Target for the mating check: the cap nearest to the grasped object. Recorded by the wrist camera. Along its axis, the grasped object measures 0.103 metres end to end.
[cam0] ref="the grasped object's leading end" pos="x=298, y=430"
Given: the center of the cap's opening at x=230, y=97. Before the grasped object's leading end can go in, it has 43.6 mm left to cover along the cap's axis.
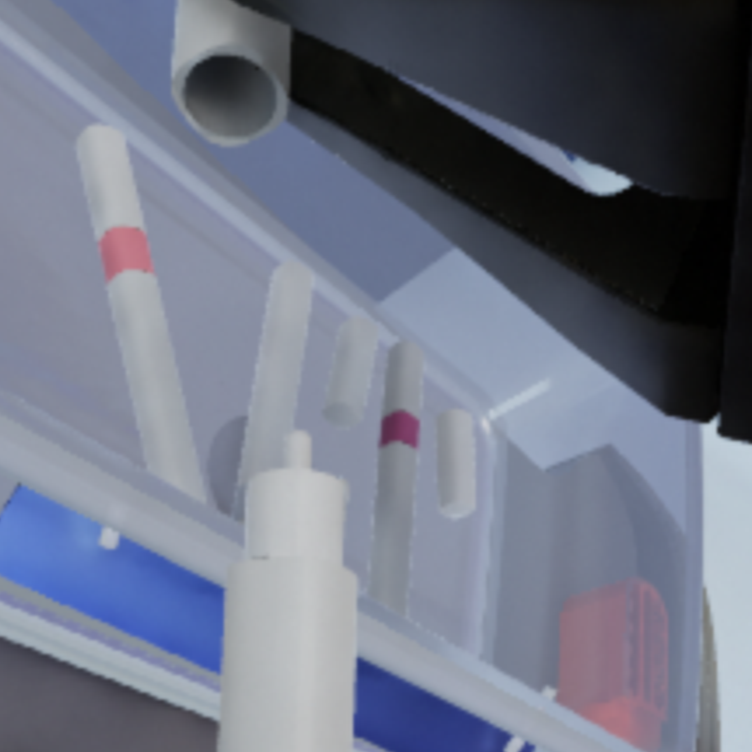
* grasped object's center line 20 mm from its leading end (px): x=290, y=614
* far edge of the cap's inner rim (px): x=230, y=137
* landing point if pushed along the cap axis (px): x=309, y=97
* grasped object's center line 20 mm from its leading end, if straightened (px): x=292, y=607

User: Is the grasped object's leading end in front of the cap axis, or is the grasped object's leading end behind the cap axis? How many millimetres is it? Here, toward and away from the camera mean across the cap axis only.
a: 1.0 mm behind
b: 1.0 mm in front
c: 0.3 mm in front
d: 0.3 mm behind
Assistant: b

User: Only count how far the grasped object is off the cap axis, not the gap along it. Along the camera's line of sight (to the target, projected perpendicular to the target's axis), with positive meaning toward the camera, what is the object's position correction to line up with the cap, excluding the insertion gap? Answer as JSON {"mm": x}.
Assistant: {"mm": -1.0}

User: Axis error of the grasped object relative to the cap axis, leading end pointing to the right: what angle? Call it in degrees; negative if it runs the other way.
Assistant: 0

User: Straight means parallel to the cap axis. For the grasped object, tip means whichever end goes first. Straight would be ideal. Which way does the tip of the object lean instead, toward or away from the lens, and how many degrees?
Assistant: Toward the lens, 7°

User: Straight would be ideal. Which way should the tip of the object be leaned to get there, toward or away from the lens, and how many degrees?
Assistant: Away from the lens, 7°
